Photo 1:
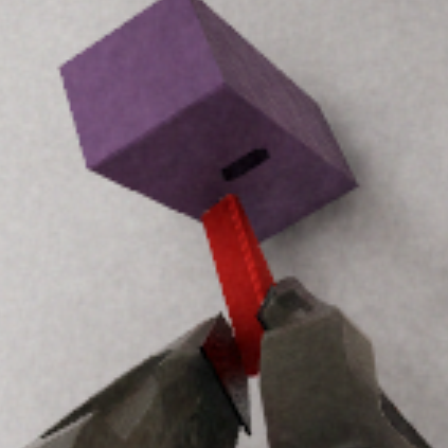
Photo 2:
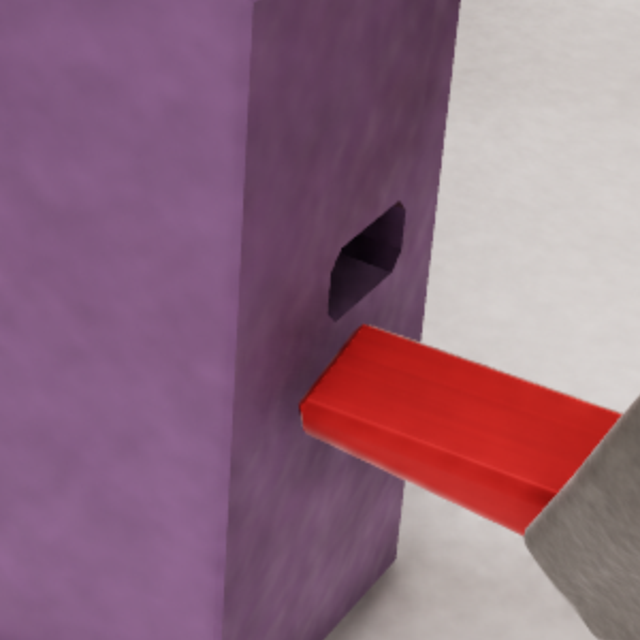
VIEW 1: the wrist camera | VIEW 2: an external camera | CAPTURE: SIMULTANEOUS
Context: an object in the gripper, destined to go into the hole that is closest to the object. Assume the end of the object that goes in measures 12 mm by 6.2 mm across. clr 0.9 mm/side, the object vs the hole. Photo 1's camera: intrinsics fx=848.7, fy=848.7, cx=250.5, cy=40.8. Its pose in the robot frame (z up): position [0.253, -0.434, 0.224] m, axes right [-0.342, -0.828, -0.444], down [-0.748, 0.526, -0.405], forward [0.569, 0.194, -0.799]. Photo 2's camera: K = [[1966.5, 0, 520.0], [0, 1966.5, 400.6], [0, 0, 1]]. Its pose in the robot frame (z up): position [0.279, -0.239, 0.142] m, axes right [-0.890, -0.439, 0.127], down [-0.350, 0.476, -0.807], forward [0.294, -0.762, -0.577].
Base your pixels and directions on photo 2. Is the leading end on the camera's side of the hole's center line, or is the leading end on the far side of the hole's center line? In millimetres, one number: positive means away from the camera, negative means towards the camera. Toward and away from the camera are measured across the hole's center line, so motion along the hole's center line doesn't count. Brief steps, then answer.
Photo 2: leading end at [326, 373], hole at [367, 260]
Photo 1: leading end at [218, 203], hole at [244, 164]
Let g be the gap along the axis, d the offset away from photo 2's camera, and s the offset downward in photo 2
s ≈ 10.8 mm
In photo 2 it looks 0.1 mm out along the axis: 0.92 g + 0.39 d - 0.01 s = 0.1
In photo 1 it looks -9.8 mm across the axis (right is positive): 0.95 d - 0.32 s = -9.8
Solving: g = 3.1 mm, d = -6.7 mm
Final answer: -6.7
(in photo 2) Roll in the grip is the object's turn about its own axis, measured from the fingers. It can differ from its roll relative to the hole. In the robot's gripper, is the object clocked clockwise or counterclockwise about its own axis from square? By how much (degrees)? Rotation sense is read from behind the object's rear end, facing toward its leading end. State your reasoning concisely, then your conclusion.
Across its leading end, its midline runs from [290, 420] to [361, 327]
Square in the fingers, that would run from [290, 398] to [360, 349]
So it's rolled about 24° counterclockwise
Final answer: Counterclockwise, 24 degrees
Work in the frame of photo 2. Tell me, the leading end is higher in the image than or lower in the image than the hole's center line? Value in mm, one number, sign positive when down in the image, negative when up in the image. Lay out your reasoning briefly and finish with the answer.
Leading end at [326, 373], hole at [367, 260]
Gap along the axis ≈ 3.1 mm
Pushed straight in, it lands at [297, 361]
Its miss has a component of 119.0 px down in the image
Scale that way ≈ 11.06 px/mm
Offset = 119.0 / 11.06 = 10.8 mm
Final answer: 10.8
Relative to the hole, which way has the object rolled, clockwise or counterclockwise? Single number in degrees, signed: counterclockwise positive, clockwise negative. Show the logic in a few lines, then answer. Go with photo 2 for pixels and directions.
Across its leading end, its midline runs from [290, 420] to [361, 327]
Matched to the hole, that would run from [290, 405] to [361, 342]
So it's rolled about 17° counterclockwise
Final answer: 17
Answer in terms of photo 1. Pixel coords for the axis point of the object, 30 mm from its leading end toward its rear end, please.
[258, 316]
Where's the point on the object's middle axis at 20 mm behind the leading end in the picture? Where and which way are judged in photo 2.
[526, 456]
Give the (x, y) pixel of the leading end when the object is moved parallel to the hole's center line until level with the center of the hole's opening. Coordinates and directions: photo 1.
[214, 193]
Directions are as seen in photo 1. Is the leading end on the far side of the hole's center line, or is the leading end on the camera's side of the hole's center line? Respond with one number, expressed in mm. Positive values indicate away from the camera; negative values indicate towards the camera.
8.3
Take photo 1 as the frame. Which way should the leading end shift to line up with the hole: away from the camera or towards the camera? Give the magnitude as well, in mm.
Towards, 8.3 mm
